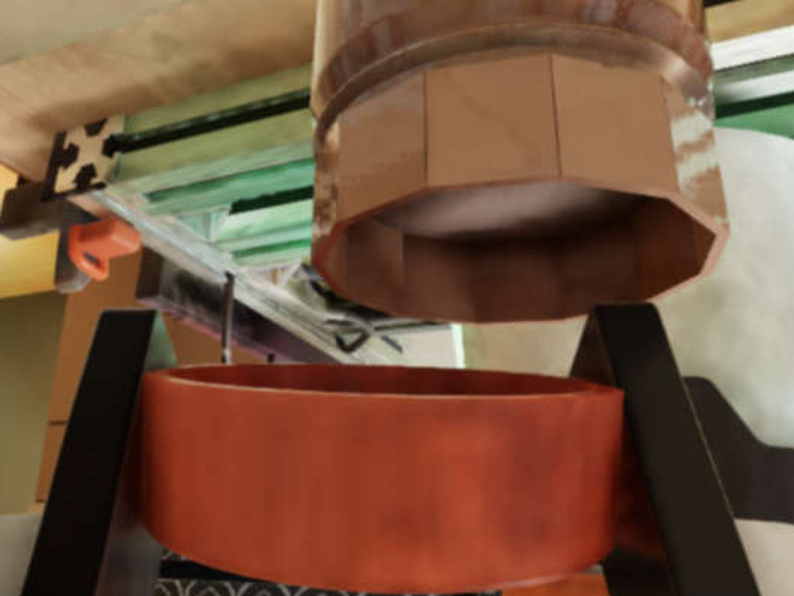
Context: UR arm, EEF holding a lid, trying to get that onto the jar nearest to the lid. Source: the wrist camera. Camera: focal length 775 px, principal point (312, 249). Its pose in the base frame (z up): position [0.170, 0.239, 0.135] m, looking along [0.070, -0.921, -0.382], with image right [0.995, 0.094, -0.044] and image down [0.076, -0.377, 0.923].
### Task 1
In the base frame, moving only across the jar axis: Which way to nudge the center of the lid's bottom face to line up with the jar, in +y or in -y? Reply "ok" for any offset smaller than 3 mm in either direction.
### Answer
+y

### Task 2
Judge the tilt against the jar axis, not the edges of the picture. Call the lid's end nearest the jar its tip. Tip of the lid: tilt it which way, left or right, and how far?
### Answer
2° to the left

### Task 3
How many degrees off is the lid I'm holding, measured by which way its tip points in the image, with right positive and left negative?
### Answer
2°

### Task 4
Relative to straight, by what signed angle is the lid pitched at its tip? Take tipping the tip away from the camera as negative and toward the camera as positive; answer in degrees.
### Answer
+17°

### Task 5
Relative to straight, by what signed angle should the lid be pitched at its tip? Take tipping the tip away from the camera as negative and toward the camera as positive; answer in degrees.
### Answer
-17°

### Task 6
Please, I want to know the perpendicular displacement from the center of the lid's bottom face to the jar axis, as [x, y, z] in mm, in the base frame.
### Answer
[16.0, 3.9, 0.0]

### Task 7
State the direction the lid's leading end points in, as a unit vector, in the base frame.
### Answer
[-0.05, 0.29, -0.96]

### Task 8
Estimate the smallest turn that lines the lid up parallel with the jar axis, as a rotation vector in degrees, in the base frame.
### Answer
[-17, -3, 0]

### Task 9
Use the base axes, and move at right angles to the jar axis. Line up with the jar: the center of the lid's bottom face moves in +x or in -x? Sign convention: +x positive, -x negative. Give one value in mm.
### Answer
16.0

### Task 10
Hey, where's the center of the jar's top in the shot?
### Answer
(508, 268)

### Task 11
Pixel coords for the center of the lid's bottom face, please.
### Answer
(377, 375)

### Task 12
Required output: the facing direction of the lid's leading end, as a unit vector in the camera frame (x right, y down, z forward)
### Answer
[0.02, -1.00, 0.09]

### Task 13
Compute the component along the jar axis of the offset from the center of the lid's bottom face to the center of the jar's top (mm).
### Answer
13.9 mm

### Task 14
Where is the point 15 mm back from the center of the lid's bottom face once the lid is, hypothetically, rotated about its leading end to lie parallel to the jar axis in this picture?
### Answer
(375, 502)

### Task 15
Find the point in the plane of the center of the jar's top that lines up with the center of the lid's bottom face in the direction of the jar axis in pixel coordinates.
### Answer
(378, 270)
